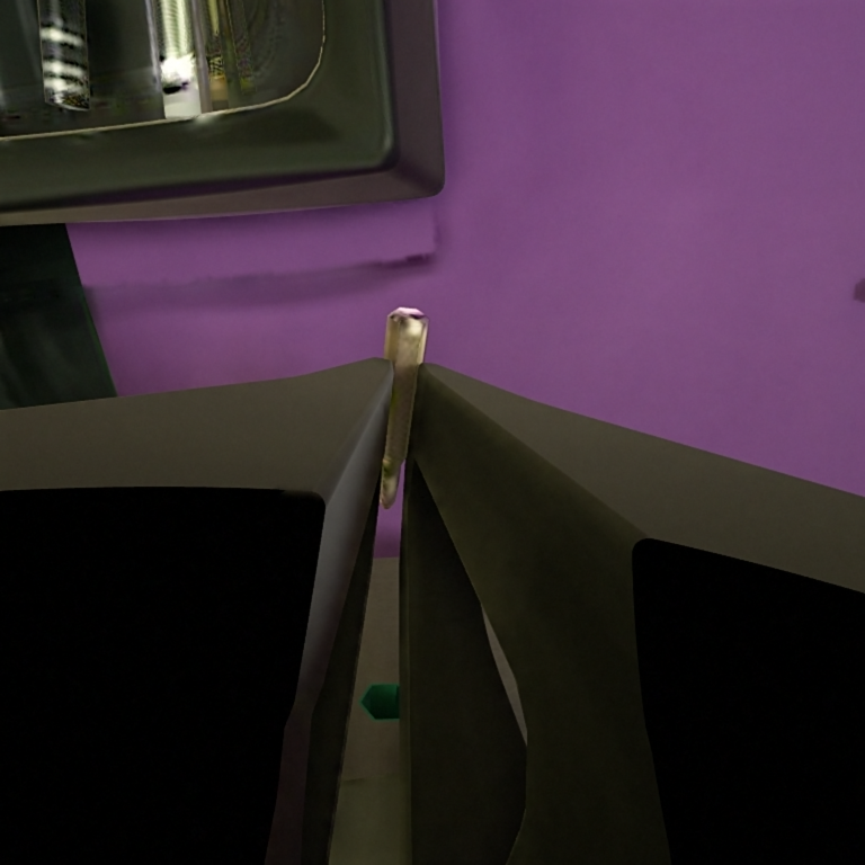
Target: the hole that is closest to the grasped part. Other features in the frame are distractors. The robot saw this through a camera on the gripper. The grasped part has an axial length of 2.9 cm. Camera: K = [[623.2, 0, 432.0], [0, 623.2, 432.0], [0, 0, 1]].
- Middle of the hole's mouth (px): [386, 701]
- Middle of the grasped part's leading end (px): [386, 506]
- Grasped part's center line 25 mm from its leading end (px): [405, 347]
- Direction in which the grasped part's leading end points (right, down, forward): [-0.13, 0.84, 0.53]
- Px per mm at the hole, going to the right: 6.4
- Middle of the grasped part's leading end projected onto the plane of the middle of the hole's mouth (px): [370, 686]

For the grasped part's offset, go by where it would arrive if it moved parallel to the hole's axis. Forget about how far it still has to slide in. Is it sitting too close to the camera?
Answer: No

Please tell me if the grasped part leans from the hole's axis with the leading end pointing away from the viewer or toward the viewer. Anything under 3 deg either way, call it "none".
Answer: Away

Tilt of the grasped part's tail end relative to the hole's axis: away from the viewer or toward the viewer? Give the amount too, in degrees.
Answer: Toward, 13.2 deg

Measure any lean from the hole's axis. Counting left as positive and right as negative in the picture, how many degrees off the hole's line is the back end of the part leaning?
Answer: -1.7°

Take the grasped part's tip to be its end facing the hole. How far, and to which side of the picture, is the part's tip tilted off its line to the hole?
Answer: 1.7° to the left
